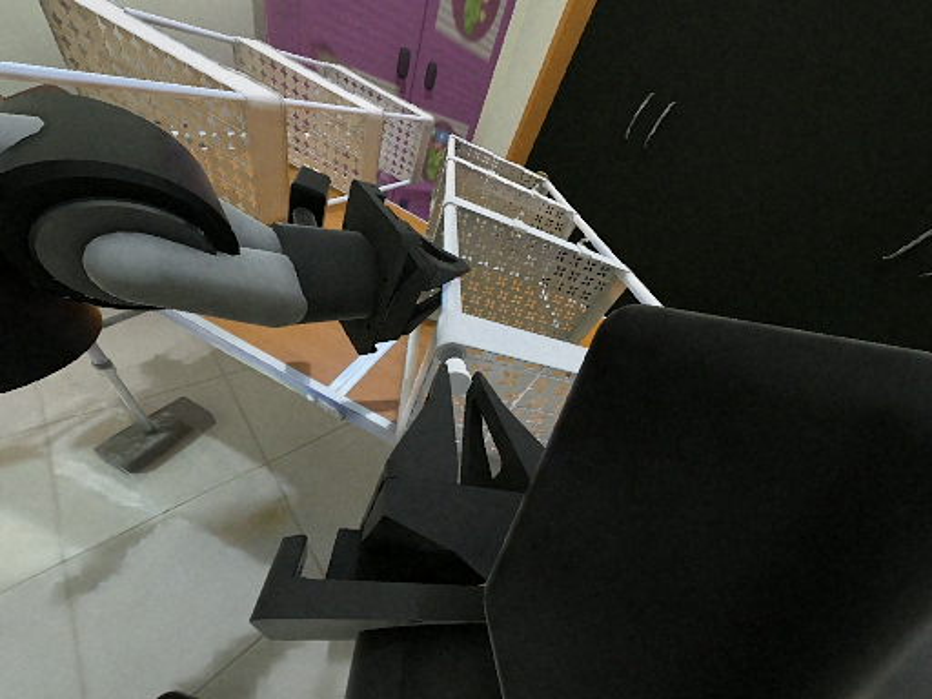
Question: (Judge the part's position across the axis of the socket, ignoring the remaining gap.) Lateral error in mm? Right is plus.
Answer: 2 mm
